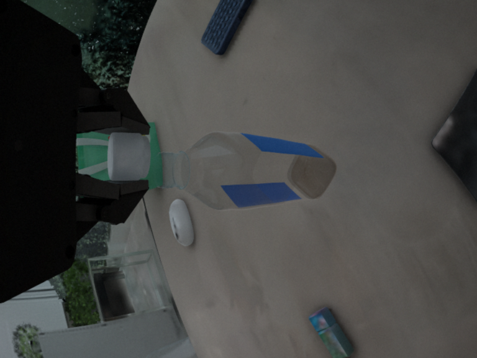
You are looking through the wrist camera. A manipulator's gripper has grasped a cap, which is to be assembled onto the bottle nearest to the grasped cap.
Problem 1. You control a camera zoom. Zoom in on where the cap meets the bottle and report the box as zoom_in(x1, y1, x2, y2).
zoom_in(90, 90, 210, 210)
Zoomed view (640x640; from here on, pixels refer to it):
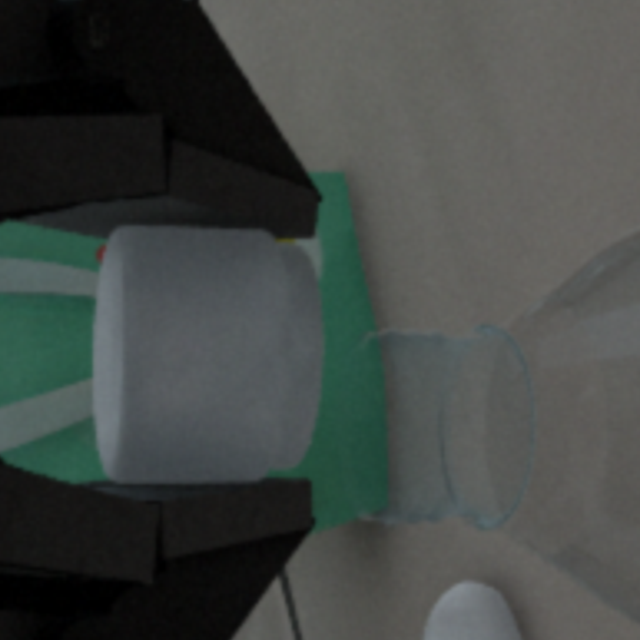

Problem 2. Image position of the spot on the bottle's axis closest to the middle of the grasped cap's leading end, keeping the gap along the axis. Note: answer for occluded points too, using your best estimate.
(285, 426)

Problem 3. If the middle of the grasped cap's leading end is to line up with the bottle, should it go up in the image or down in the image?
Down

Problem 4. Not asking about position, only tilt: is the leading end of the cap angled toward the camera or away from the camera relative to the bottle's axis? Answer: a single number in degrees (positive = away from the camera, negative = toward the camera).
-1

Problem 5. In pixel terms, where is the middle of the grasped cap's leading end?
(291, 355)

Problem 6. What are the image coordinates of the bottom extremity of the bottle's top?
(377, 526)

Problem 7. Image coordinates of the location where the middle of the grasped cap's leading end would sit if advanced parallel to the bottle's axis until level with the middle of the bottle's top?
(384, 358)

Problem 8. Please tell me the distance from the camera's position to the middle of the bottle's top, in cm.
17.1 cm

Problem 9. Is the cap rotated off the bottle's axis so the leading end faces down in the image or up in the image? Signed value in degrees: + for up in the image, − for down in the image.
0

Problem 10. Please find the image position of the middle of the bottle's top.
(378, 426)

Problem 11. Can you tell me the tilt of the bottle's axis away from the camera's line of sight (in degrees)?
69 degrees

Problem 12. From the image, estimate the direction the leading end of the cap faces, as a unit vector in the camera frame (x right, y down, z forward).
[0.78, -0.02, 0.63]

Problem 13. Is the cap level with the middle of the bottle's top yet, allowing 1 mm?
No
